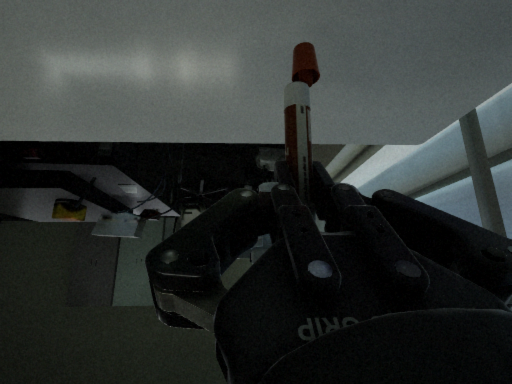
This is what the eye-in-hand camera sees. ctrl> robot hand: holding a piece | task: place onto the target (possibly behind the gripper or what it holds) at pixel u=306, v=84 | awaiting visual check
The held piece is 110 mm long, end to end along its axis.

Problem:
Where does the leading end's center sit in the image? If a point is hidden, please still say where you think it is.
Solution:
(296, 89)

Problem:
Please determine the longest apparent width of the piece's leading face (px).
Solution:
27 px

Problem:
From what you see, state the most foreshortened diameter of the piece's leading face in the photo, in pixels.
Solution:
16 px

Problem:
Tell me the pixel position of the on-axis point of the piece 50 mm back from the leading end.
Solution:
(298, 158)

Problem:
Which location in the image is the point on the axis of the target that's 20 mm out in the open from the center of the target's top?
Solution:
(308, 111)

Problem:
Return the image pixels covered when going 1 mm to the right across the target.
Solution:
1.5

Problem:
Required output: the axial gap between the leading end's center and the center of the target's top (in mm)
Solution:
2.4 mm

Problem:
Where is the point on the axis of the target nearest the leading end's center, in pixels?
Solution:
(306, 88)

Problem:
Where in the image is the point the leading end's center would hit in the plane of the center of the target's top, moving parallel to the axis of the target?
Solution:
(296, 86)

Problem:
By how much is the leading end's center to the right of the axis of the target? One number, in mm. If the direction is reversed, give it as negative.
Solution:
-6.8

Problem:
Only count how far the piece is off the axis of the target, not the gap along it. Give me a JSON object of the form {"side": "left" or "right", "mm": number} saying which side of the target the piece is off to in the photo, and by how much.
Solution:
{"side": "left", "mm": 6.8}

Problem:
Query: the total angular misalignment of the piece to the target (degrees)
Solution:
1°
